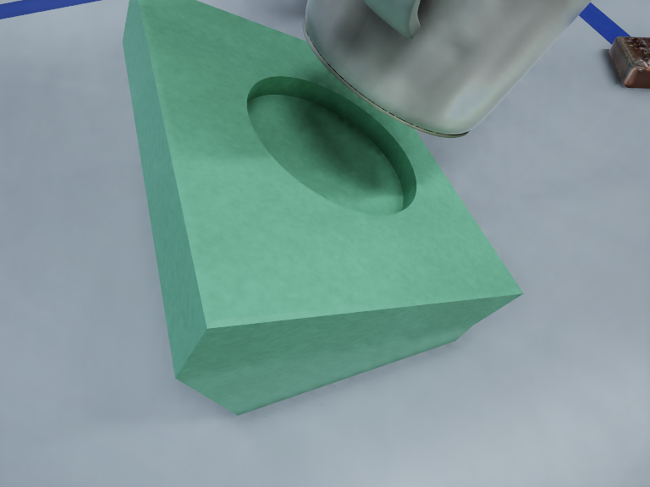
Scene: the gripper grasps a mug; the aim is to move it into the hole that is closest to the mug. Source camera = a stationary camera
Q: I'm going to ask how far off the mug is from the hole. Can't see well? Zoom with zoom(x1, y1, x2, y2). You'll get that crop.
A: zoom(200, 0, 590, 390)
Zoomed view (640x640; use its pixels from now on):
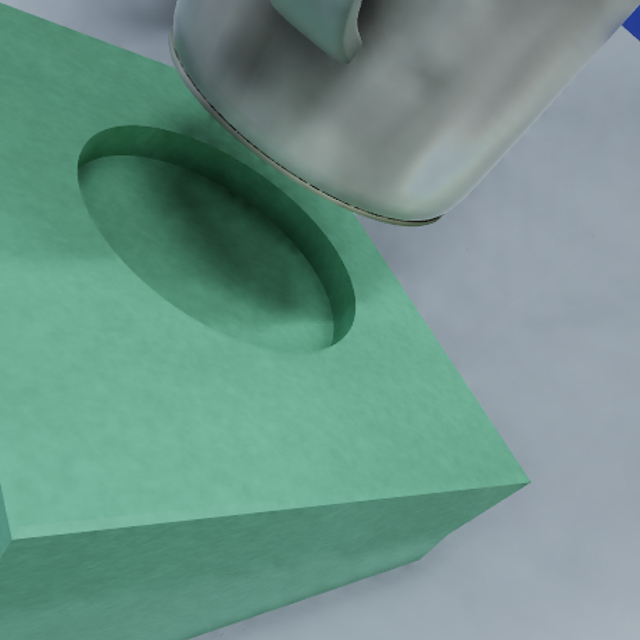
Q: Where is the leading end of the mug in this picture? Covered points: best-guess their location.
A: [314, 119]
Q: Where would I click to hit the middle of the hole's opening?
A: [228, 230]
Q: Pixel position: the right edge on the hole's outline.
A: [355, 320]
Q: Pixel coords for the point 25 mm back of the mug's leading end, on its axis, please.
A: [380, 13]
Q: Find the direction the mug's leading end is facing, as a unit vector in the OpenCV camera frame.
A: [-0.45, 0.60, 0.66]
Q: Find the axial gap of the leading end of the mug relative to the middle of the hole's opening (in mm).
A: 33.7 mm
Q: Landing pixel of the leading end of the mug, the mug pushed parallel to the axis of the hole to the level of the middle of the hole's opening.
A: [240, 227]
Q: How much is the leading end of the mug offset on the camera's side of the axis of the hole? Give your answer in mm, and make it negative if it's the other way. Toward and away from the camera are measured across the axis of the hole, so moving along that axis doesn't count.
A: -5.1
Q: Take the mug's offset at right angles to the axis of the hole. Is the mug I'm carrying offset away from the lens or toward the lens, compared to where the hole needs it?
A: It's offset away from the lens.
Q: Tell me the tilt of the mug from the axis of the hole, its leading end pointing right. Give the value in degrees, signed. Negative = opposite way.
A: 2.2
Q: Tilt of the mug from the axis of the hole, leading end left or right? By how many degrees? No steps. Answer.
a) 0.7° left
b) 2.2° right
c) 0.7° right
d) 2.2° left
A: b
